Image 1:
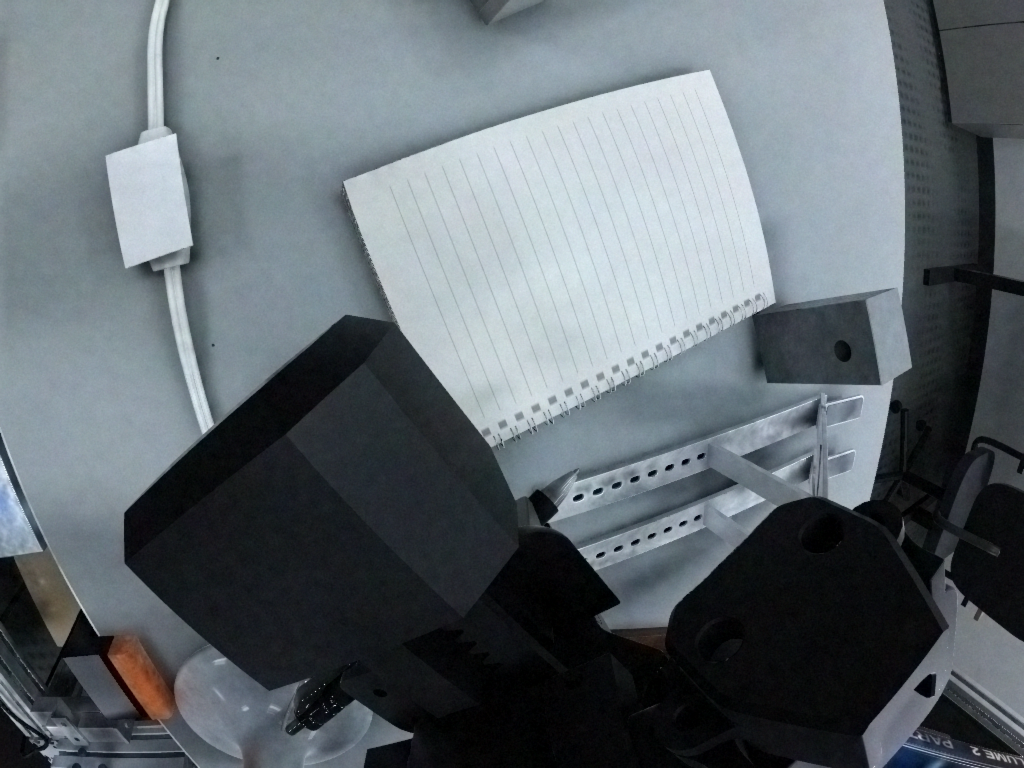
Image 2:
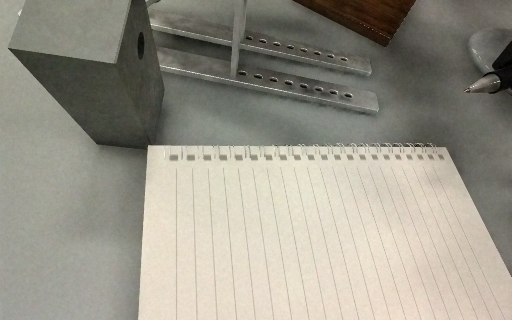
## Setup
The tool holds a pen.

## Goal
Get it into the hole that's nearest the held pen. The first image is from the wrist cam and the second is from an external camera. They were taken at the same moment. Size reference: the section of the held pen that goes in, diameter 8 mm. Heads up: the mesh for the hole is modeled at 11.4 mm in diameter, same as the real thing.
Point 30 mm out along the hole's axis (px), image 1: (806, 367)
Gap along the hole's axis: 154 mm
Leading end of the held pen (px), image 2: (463, 91)
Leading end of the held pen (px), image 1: (579, 468)
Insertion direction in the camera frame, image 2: [-0.98, -0.11, -0.14]
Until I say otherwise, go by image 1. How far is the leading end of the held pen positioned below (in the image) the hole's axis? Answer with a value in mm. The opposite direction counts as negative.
3
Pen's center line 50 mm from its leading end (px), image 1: (480, 565)
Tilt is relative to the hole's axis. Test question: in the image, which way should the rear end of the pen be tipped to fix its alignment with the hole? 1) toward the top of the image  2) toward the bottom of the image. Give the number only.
1
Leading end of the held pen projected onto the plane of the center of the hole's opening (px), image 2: (141, 40)
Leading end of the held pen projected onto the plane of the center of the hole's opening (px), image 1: (844, 355)
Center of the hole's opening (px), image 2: (141, 45)
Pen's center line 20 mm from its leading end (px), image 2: (496, 81)
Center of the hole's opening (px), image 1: (842, 351)
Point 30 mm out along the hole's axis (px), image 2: (212, 57)
